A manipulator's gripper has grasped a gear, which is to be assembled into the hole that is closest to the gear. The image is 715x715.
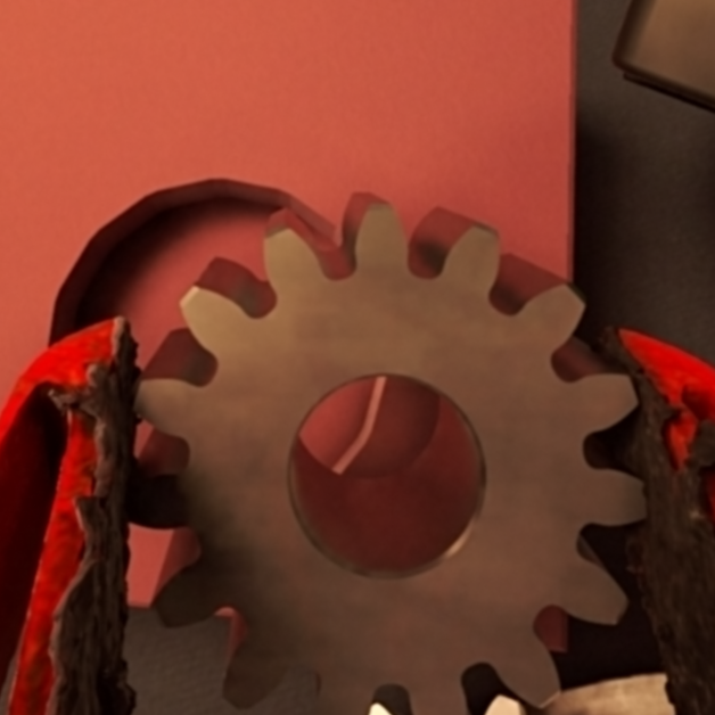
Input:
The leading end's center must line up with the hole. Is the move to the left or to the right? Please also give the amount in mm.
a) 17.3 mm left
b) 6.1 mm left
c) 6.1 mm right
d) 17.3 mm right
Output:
a
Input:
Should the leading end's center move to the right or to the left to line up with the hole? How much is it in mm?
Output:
17.3 mm left
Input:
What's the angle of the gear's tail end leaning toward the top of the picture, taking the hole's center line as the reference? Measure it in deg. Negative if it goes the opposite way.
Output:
-12
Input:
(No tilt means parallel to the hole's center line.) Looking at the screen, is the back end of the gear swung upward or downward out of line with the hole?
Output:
downward
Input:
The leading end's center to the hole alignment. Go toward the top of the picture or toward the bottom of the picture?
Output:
up
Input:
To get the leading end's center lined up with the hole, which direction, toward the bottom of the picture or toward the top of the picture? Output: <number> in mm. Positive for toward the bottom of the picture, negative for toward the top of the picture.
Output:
-6.0
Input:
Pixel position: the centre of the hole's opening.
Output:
x=216, y=348
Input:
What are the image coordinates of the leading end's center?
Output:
x=365, y=401
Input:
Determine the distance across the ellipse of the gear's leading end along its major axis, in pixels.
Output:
424
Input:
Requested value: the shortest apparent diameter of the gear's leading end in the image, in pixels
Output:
411
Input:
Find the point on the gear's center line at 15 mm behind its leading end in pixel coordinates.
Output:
x=376, y=440
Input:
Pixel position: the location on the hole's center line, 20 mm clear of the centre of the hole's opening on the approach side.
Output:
x=204, y=343
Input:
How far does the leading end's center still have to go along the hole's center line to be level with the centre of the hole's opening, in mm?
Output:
Can't tell exactly when looking along the axis: roughly 18 to 33 mm. A side view would settle it.
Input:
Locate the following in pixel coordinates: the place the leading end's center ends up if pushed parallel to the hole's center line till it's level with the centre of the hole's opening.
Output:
x=352, y=397
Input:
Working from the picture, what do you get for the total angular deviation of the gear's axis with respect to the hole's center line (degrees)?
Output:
12
